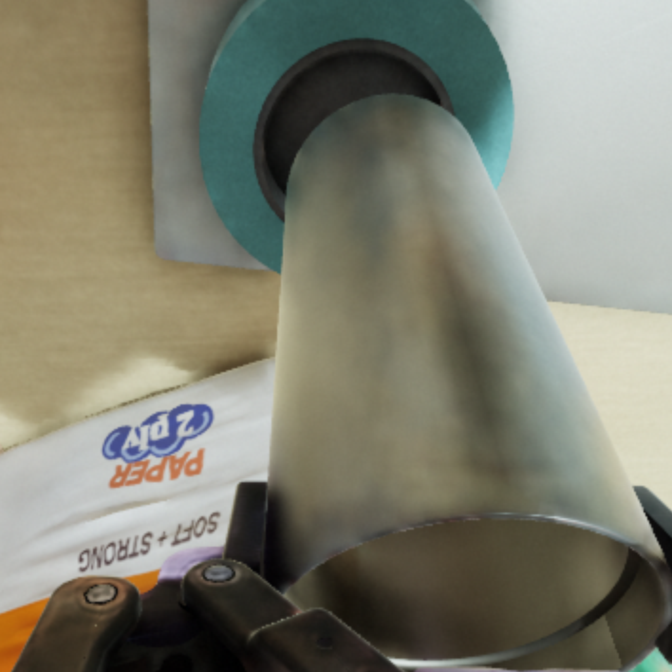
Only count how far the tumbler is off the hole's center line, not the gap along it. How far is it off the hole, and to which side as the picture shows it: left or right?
8.5 mm to the right

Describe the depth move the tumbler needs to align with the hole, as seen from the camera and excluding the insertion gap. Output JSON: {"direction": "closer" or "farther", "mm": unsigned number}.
{"direction": "closer", "mm": 5.2}

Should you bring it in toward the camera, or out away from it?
In toward the camera
